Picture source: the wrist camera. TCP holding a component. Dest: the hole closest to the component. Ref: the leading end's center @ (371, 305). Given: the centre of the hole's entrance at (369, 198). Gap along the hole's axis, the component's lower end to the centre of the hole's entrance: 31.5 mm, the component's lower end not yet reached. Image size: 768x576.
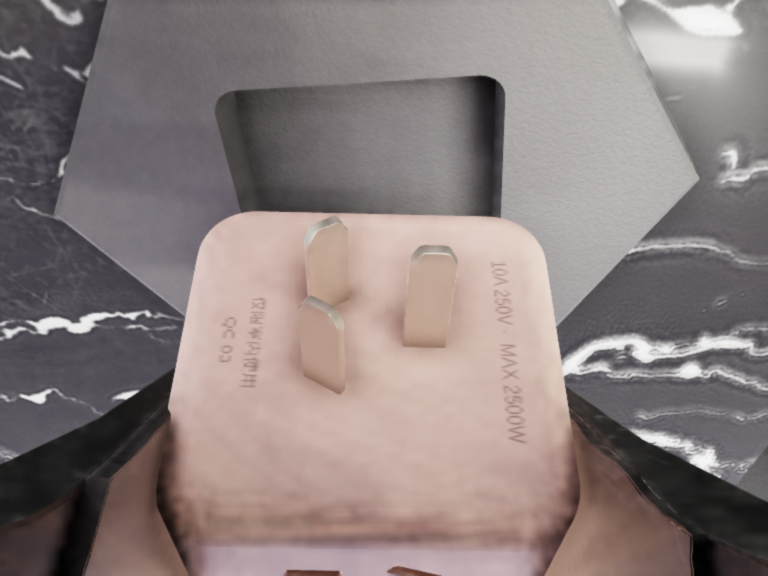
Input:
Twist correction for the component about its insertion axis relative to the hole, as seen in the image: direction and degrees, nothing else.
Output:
counterclockwise 6°
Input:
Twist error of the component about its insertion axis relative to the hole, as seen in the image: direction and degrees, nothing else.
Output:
clockwise 6°
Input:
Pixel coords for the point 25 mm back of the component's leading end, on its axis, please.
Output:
(369, 417)
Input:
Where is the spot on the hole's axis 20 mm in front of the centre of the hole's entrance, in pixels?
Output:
(367, 261)
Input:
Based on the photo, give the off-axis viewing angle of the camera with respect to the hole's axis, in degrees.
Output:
40
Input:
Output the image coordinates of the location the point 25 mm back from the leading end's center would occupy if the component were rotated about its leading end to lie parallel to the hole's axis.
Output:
(369, 410)
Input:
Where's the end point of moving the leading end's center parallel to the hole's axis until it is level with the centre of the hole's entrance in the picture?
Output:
(373, 200)
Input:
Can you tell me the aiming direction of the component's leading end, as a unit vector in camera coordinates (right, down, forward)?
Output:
[0.01, -0.78, 0.62]
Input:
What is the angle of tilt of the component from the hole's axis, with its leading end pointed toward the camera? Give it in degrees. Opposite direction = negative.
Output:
5
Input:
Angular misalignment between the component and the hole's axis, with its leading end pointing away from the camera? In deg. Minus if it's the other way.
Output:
-5
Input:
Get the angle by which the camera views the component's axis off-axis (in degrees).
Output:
53
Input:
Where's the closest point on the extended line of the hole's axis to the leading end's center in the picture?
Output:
(366, 303)
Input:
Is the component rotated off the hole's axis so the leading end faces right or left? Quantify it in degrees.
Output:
0°
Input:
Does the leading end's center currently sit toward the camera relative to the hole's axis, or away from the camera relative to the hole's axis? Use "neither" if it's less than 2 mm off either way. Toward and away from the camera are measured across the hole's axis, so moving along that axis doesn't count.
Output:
neither
